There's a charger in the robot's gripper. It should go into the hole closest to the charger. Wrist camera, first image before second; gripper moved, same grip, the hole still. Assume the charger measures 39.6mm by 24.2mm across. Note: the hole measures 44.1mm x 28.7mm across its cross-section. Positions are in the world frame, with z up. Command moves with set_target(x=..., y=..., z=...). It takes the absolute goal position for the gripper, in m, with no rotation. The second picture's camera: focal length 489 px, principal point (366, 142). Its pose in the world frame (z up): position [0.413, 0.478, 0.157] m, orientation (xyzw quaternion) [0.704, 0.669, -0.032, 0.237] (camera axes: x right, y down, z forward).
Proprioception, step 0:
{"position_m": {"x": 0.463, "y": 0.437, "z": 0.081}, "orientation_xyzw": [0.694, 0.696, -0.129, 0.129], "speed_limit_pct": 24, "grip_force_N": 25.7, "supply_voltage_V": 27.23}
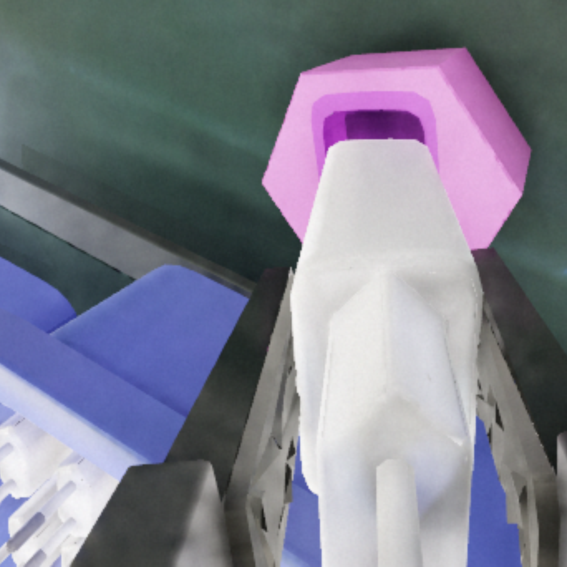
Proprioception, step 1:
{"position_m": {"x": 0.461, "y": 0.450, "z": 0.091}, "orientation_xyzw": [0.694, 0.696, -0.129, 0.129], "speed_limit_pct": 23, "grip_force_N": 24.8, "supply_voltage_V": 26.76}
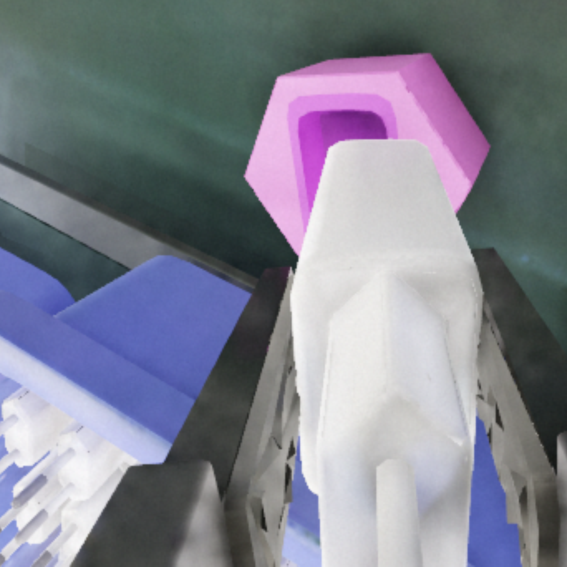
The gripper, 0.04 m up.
set_target(x=0.461, y=0.450, z=0.131)

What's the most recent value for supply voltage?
26.76 V
